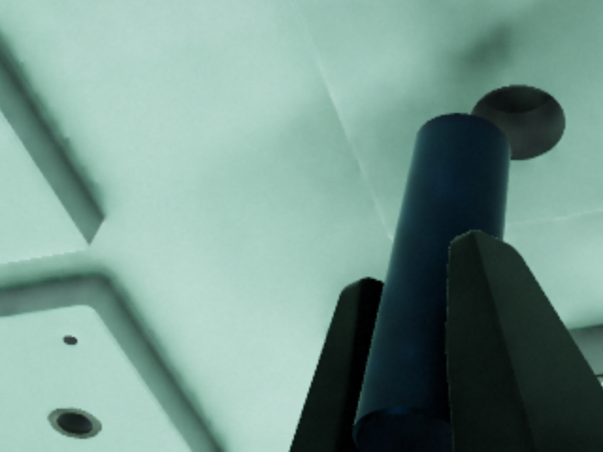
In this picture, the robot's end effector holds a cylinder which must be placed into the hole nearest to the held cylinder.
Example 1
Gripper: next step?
Tilt the cylinder's back end 5° right and 5° closer to the camera, pivoting on its leading end. Shift the cylinder 9 mm right and 5 mm farther from the camera. Then slide it straight in.
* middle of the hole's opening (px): (517, 124)
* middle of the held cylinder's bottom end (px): (462, 146)
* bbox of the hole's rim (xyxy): [469, 85, 565, 160]
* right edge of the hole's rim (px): (565, 124)
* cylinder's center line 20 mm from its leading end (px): (447, 246)
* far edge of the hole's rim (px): (516, 160)
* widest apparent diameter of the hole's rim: 95 px
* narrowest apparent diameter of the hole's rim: 74 px
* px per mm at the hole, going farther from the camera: 4.4
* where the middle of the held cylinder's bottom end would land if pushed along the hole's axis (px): (464, 99)
